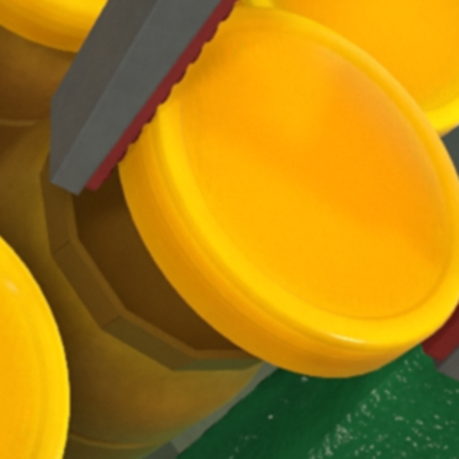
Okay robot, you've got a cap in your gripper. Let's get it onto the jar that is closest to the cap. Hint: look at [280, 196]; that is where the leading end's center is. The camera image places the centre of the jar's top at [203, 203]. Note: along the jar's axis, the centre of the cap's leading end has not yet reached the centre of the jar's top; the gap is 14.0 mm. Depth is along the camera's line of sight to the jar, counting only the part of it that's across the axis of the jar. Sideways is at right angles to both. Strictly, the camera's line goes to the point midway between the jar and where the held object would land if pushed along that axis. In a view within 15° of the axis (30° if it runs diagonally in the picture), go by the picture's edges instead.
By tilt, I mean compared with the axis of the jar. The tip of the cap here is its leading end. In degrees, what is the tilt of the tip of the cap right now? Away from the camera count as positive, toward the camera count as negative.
-6.7°
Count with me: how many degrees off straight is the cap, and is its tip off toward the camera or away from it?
6.7 degrees, toward the camera.
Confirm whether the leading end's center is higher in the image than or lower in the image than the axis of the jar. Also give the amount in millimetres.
Lower, 5.7 mm
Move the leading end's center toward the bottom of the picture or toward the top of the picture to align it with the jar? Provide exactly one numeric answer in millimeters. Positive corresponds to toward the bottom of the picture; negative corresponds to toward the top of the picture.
-5.7
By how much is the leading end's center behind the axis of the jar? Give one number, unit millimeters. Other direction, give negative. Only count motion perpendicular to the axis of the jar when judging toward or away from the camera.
+2.3
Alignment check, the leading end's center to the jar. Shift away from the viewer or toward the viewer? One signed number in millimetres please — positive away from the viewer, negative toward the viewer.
-2.3
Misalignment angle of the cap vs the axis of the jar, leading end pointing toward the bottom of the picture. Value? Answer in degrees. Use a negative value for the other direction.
+3.3
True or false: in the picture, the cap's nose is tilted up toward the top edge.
False
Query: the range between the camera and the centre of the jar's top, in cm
24.0 cm
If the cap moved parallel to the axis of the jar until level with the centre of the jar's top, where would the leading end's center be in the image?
[233, 226]
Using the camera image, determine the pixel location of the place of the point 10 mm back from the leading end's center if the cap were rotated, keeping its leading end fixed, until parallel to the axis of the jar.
[317, 172]
